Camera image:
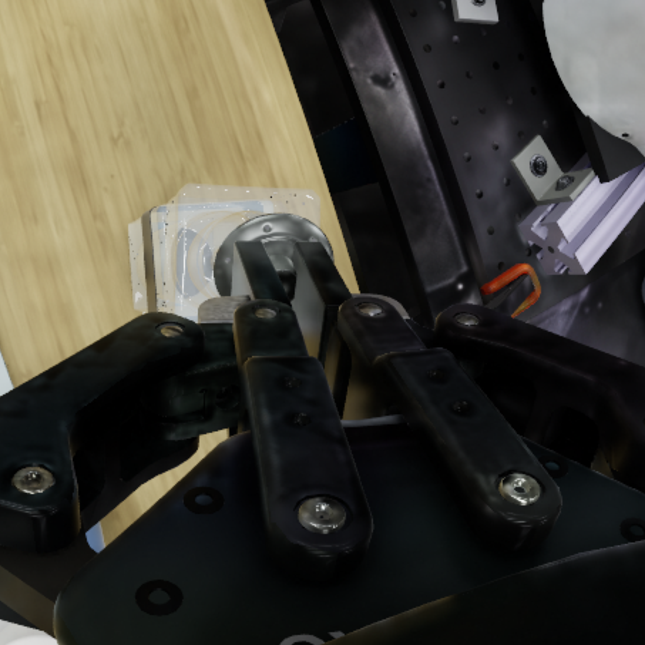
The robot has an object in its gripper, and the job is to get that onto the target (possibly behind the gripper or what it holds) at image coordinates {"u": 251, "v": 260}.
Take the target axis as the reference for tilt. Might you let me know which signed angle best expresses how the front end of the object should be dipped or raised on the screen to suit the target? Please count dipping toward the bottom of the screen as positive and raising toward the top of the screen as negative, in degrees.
+29°

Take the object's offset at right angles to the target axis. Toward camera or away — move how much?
4 mm away from the camera.

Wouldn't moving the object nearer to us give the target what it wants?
No

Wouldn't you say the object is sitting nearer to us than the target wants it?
Yes

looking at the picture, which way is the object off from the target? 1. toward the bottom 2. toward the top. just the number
1

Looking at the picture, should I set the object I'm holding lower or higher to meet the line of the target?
higher

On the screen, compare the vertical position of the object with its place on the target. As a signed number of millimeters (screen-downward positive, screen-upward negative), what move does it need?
-2 mm

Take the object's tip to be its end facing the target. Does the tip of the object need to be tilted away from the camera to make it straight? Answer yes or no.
no

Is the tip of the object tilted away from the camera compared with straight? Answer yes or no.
yes

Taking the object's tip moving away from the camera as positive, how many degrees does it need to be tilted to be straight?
-8°
